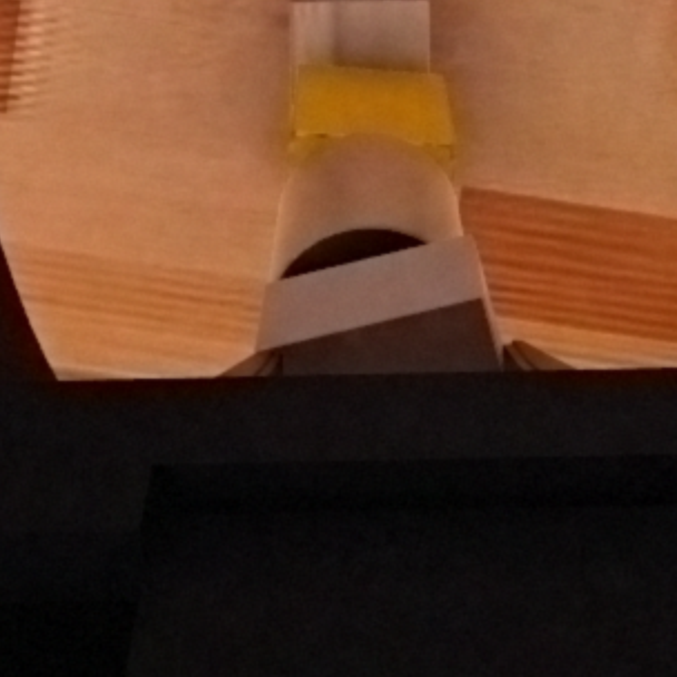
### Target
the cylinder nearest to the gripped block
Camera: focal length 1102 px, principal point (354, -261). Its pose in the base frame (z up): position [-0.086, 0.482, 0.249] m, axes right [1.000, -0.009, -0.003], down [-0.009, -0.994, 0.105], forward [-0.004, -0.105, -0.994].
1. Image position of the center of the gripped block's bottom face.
(394, 353)

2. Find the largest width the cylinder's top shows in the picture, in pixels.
214 px

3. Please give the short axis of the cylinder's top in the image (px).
200 px

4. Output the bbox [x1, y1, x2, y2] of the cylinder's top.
[263, 226, 476, 425]

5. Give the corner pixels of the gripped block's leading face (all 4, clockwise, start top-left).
(263, 282), (472, 231), (523, 423), (317, 471)

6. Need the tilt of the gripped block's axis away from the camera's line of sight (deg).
35°

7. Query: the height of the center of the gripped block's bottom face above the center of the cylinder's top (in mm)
5.1 mm

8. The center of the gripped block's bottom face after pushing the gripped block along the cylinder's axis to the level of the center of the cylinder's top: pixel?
(393, 329)

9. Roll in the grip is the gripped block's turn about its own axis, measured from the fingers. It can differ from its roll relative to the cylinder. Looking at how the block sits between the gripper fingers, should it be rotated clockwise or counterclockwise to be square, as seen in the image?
Clockwise

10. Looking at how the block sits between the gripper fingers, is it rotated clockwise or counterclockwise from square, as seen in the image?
Counterclockwise

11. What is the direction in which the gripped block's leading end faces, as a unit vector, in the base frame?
[0.00, 0.00, -1.00]

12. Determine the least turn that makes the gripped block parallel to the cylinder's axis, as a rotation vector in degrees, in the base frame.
[0, 0, 0]

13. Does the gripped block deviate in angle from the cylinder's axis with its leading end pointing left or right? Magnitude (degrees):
0°

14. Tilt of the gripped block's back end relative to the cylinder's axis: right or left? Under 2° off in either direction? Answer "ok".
ok

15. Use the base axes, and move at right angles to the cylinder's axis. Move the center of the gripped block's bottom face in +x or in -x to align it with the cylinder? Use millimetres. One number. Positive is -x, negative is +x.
3.2

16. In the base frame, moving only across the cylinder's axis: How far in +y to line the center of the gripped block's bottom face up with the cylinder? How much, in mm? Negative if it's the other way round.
0.4

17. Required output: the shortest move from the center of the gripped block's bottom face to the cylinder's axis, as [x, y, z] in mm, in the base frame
[-3.2, 0.4, 0.0]

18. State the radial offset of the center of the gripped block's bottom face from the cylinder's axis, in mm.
3.2 mm

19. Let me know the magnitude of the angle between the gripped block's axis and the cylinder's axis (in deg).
0°
